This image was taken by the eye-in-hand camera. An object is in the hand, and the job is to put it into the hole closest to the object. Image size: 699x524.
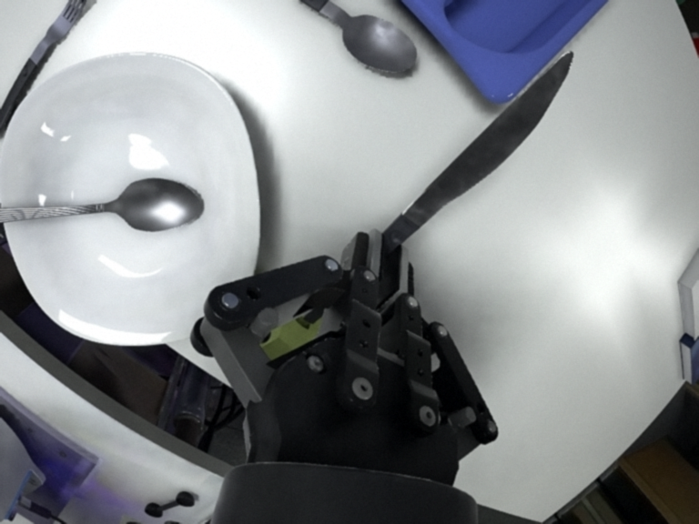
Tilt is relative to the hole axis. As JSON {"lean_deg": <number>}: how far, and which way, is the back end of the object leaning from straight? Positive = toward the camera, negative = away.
{"lean_deg": 11.2}
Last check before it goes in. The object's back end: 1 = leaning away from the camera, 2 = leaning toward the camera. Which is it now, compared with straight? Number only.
2
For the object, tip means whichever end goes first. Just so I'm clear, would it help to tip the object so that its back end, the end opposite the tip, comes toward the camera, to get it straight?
No
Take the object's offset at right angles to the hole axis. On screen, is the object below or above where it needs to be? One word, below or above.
below
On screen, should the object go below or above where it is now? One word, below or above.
above
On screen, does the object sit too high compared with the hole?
No
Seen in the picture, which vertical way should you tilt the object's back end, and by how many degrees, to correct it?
Down, 7.9°
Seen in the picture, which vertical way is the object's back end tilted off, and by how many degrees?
Up, 7.9°
